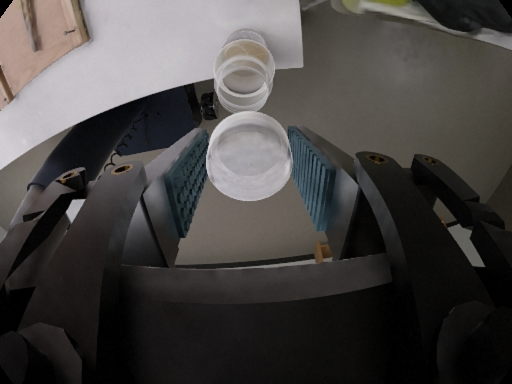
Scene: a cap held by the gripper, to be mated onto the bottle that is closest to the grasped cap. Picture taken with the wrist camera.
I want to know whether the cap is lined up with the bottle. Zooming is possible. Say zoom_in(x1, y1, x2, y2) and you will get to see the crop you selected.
zoom_in(170, 40, 330, 200)
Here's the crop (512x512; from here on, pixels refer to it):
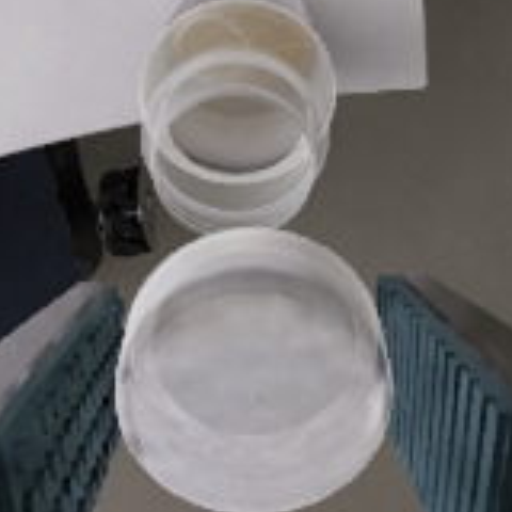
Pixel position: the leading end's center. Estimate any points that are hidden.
x=253, y=349
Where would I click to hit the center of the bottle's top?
x=233, y=166
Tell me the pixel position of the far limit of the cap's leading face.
x=253, y=455
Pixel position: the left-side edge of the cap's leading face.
x=127, y=350
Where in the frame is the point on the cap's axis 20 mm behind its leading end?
x=253, y=408
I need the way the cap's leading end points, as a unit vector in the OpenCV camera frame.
[-0.03, -0.59, 0.80]
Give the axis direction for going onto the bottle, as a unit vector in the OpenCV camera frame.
[-0.04, -0.75, 0.66]
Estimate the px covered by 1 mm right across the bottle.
5.0
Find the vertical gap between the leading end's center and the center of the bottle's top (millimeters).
41.7 mm
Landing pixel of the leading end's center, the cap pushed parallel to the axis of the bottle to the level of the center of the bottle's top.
x=250, y=234
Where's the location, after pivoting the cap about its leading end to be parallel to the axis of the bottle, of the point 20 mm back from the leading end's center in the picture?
x=256, y=432
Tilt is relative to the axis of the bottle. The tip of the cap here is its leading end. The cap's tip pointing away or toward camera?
away
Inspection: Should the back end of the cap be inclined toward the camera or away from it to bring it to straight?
The back end should be inclined 12° away from the camera.
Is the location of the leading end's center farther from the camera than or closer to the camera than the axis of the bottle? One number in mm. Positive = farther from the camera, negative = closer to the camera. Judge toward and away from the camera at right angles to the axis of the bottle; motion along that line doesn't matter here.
16.0
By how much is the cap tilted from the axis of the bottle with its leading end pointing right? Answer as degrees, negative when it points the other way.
1
